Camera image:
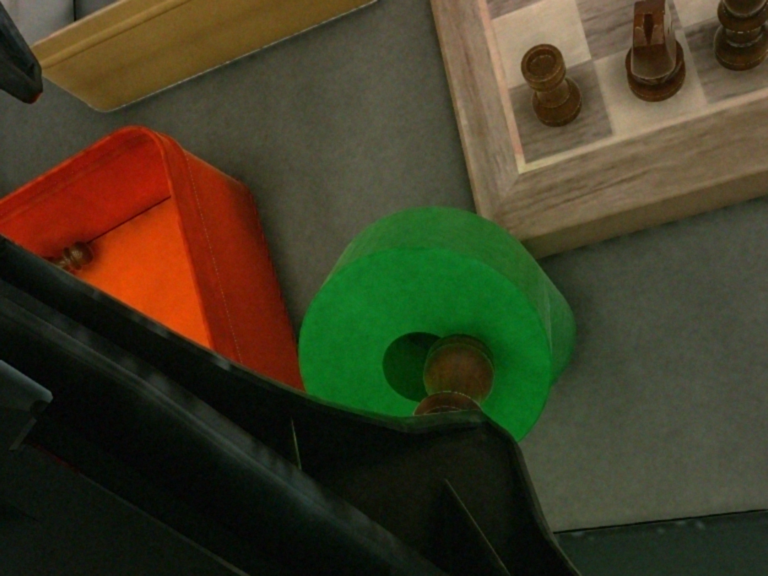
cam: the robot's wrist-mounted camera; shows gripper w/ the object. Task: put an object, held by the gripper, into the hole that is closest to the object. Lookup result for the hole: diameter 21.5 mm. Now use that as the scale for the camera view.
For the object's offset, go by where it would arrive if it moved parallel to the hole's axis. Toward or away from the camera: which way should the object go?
Away from the camera
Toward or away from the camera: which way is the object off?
Toward the camera
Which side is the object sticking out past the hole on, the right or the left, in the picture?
right
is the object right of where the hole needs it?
yes
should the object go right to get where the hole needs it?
no
